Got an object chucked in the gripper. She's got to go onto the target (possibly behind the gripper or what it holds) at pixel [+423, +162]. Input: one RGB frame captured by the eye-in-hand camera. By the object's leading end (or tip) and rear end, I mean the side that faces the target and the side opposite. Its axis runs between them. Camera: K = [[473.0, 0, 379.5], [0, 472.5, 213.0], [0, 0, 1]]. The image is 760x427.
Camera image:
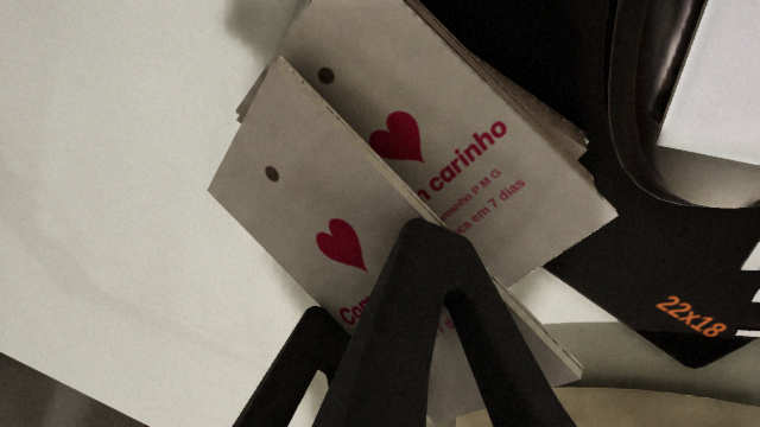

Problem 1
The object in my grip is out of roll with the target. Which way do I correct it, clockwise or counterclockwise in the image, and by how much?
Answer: Clockwise, by 2.6°.

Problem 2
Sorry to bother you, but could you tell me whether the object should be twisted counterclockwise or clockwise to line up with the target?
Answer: Clockwise

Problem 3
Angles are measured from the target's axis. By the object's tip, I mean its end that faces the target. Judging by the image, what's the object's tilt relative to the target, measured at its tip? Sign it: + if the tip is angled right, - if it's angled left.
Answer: 17.7°

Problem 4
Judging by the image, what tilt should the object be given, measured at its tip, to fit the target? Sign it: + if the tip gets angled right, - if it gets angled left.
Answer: -17.7°

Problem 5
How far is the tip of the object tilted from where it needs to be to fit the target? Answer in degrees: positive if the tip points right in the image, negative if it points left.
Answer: +17.7°

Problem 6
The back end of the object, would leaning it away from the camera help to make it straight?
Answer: No

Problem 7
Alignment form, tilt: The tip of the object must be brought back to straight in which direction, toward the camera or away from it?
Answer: The tip must be brought back 5.9° away from the camera.

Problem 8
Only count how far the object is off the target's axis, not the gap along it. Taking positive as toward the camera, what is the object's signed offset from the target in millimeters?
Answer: -18.8 mm

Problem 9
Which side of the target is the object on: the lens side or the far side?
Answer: the far side

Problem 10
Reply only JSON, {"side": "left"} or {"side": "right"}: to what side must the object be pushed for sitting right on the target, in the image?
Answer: {"side": "right"}
